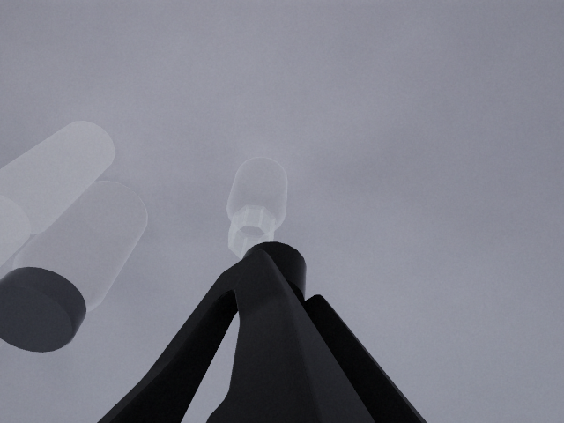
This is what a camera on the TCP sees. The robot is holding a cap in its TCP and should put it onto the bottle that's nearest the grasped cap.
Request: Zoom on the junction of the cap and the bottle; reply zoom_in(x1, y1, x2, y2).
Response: zoom_in(190, 180, 340, 330)
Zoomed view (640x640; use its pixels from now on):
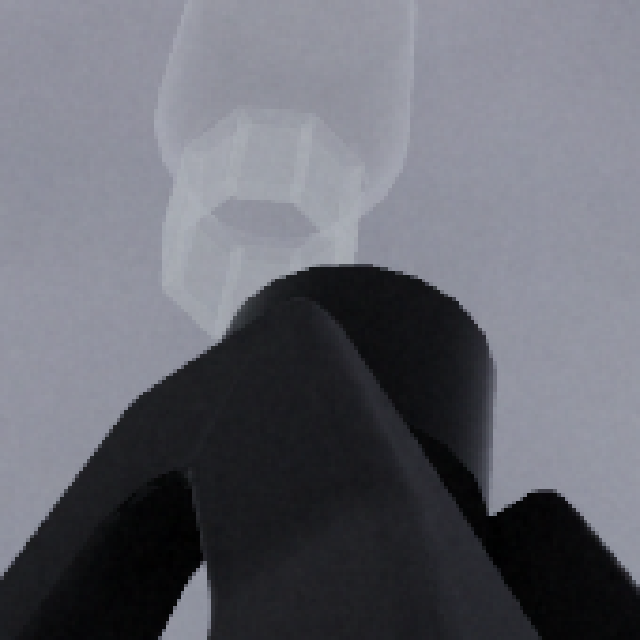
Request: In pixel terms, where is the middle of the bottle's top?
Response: (256, 265)
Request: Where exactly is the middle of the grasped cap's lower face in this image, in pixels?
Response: (357, 370)
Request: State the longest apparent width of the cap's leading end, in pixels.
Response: 275 px
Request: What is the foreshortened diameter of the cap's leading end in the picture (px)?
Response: 205 px
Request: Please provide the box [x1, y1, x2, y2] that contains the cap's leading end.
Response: [221, 262, 496, 470]
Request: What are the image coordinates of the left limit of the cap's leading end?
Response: (220, 349)
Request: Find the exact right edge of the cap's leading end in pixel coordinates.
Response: (495, 391)
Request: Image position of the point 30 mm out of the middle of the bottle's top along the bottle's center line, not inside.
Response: (202, 569)
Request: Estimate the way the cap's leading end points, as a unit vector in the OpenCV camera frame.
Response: [0.09, -0.56, 0.82]
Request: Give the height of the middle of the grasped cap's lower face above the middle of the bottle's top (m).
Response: 0.0068 m
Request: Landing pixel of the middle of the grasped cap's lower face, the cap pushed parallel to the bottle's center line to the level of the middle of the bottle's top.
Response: (362, 311)
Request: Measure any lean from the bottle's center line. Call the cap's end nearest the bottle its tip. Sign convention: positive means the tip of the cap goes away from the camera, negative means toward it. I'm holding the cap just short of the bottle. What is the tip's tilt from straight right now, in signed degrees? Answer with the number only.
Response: -5
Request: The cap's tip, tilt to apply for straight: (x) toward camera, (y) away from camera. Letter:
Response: y
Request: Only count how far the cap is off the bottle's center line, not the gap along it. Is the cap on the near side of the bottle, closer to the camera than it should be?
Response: No
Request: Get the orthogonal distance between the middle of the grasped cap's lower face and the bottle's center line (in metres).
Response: 0.0082 m
